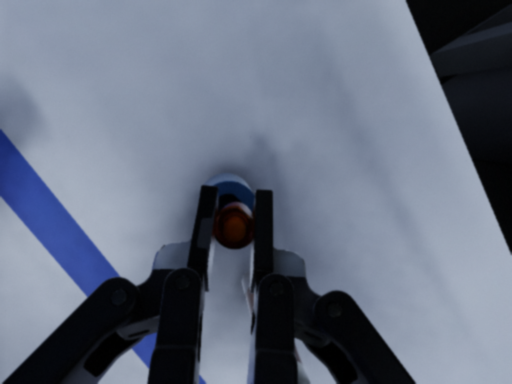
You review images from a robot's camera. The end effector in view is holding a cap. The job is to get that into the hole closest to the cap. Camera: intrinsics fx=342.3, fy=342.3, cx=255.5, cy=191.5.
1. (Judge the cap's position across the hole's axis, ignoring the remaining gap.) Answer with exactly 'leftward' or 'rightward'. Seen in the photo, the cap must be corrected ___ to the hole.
leftward
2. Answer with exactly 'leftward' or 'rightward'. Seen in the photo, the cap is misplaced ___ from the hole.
rightward
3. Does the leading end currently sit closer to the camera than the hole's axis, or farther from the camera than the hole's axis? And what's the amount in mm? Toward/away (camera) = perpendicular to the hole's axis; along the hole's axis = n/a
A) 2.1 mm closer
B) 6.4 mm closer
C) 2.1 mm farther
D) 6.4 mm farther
A
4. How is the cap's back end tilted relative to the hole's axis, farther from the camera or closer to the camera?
closer
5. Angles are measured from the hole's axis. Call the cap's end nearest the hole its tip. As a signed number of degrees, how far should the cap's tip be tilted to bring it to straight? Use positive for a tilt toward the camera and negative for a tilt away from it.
+6.4°
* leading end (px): (236, 216)
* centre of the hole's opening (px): (228, 210)
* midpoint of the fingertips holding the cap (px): (236, 202)
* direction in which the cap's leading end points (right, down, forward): [-0.04, -0.13, 0.99]
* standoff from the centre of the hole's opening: 21.6 mm
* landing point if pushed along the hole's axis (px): (232, 205)
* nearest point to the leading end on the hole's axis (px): (231, 222)
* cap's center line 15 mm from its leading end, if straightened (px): (239, 226)
